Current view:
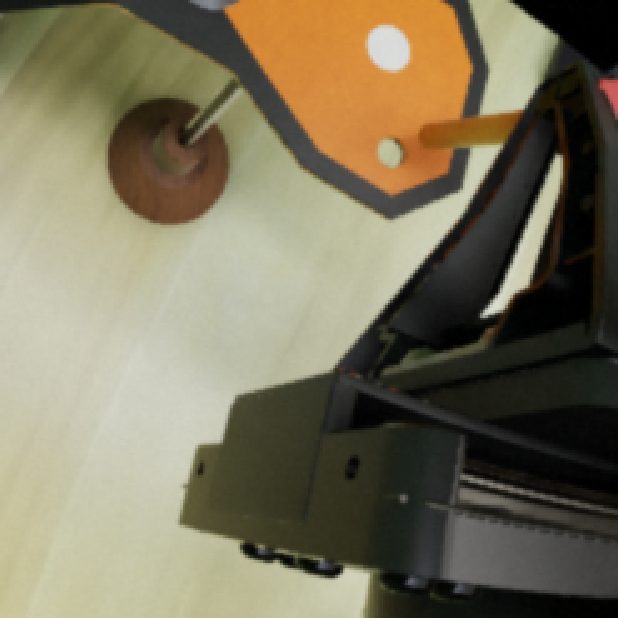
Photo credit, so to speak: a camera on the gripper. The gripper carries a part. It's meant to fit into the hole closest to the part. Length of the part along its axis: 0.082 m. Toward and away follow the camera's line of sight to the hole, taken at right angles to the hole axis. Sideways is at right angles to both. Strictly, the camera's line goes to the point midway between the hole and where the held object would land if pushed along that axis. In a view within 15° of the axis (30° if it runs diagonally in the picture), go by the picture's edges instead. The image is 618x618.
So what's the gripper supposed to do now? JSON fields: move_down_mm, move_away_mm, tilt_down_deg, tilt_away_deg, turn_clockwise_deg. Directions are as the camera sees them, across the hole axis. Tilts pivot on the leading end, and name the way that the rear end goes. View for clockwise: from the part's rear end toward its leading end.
{"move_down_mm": -0.4, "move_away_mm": -4.3, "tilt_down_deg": -8, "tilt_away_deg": 5, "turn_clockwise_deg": 0}

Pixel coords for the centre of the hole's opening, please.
(391,151)

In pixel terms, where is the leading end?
(428,136)

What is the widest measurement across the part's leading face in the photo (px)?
27 px

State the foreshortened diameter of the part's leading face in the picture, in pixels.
23 px

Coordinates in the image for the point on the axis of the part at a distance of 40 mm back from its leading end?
(503,128)

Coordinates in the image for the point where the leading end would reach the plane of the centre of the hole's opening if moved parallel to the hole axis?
(402,148)
